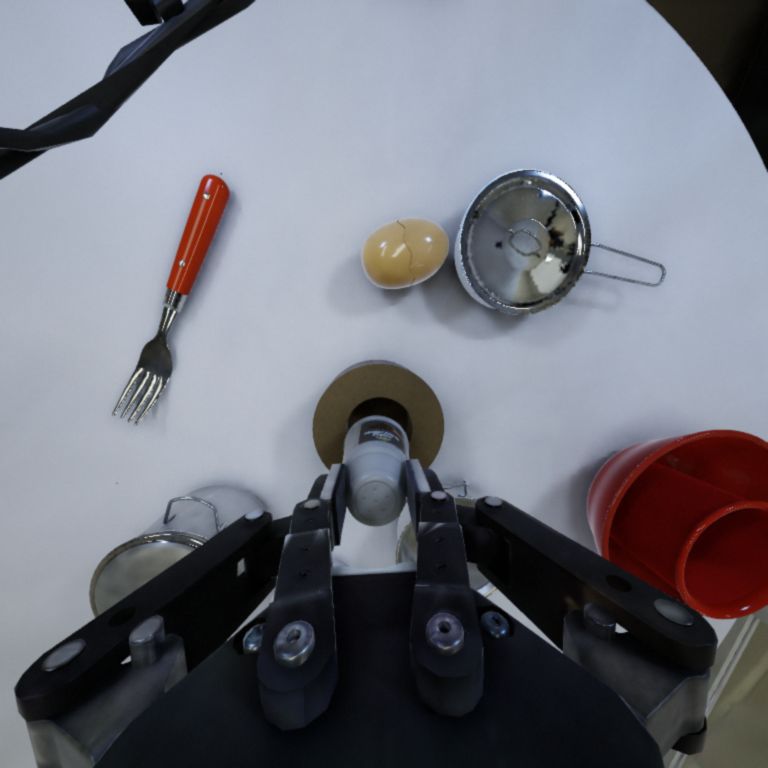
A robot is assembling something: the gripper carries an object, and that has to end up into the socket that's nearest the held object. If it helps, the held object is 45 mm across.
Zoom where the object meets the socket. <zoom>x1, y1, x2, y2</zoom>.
<zoom>270, 370, 450, 550</zoom>
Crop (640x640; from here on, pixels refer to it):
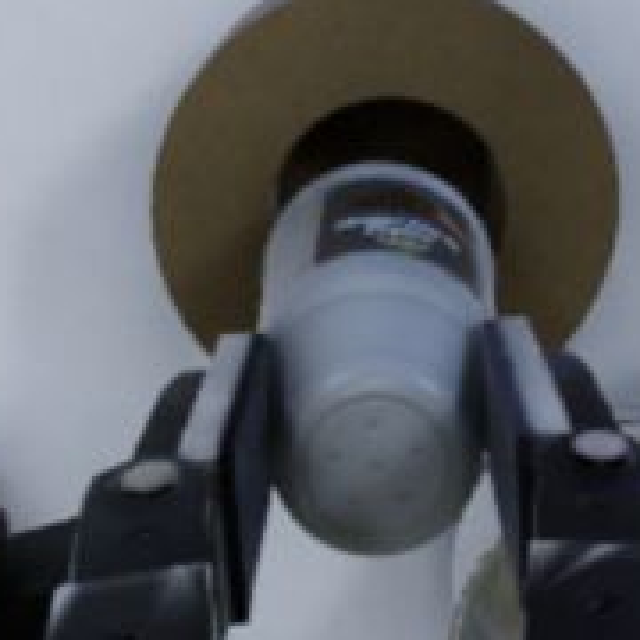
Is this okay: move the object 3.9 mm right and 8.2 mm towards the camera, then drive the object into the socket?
No. Tilt the object's tail end 3 degrees right, pivoting on its leading end. Then make that move, and push it straight in.
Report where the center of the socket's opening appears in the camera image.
[389, 213]
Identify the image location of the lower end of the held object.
[378, 270]
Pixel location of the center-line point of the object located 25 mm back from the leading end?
[377, 320]
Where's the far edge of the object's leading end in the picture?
[394, 376]
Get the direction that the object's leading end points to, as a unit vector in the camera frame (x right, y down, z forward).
[-0.02, -0.14, 0.99]
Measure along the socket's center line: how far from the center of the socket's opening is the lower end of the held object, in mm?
9.5 mm
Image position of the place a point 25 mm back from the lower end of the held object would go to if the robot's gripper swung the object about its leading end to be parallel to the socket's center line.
[385, 323]
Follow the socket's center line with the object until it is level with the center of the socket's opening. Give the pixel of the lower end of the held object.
[376, 253]
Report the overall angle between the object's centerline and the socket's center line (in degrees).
3
